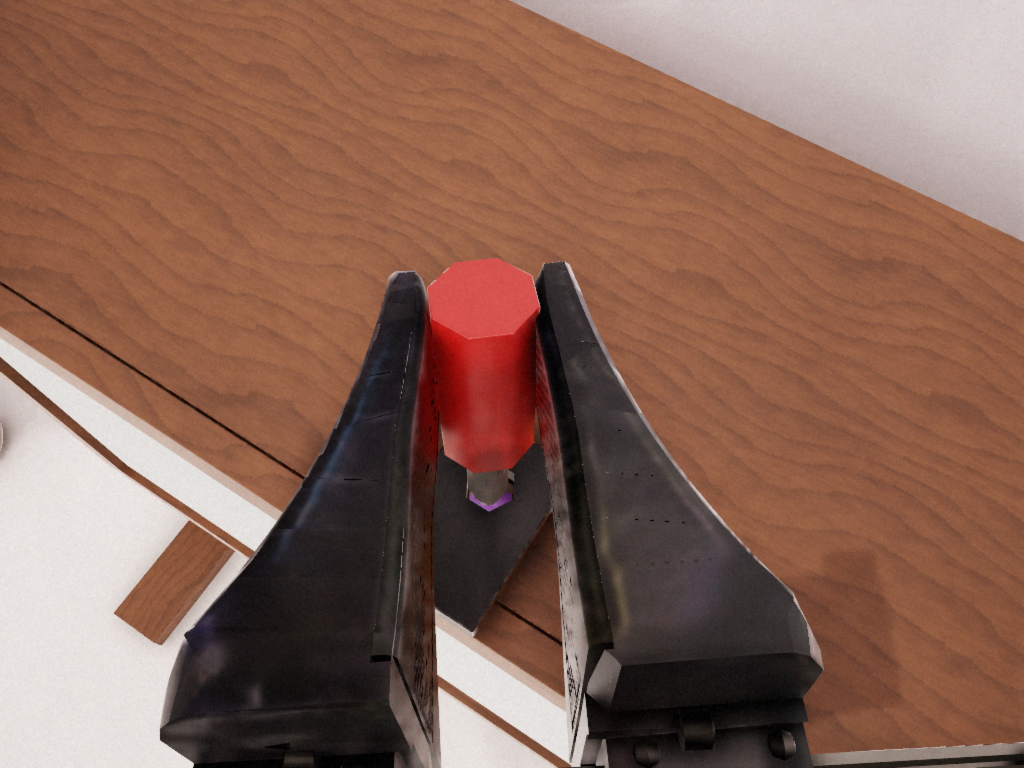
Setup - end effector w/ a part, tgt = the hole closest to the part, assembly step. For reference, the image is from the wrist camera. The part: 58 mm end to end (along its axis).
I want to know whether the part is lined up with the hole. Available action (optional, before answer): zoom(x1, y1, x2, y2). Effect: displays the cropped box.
zoom(410, 400, 590, 580)
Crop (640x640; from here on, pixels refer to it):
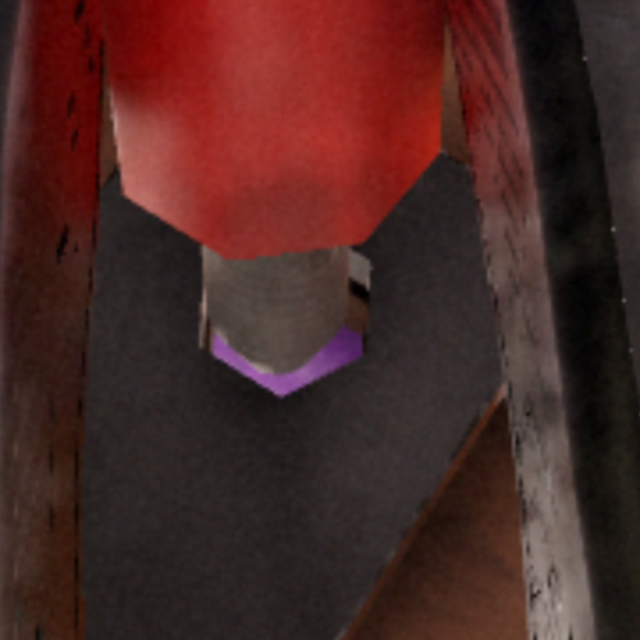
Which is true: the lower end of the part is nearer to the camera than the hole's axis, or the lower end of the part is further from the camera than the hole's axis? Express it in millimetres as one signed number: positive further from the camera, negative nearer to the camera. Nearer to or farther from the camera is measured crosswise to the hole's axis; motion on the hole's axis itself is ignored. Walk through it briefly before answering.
Lower end at [278, 345], hole at [285, 303]
Gap along the axis ≈ 2.0 mm
Pushed straight in, it lands at [278, 355]
Its miss has a component of 51.5 px nearer to the camera
Scale that way ≈ 16.74 px/mm
Offset = 51.5 / 16.74 = 3.1 mm
=> -3.1
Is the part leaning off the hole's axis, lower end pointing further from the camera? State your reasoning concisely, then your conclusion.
Lower end at [278, 345]
30 mm back along its center line: [270, 30]
If it were straight, that would be at [275, 157]
The difference has a component of 133.5 px further from the camera
At about 19.24 px/mm, that's 133.5 / 19.24 = 6.9 mm
Its top leans asin(6.9 / 30) = 13° that way, so its lower end points nearer to the camera
=> No
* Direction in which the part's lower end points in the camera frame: [-0.01, 0.62, 0.79]
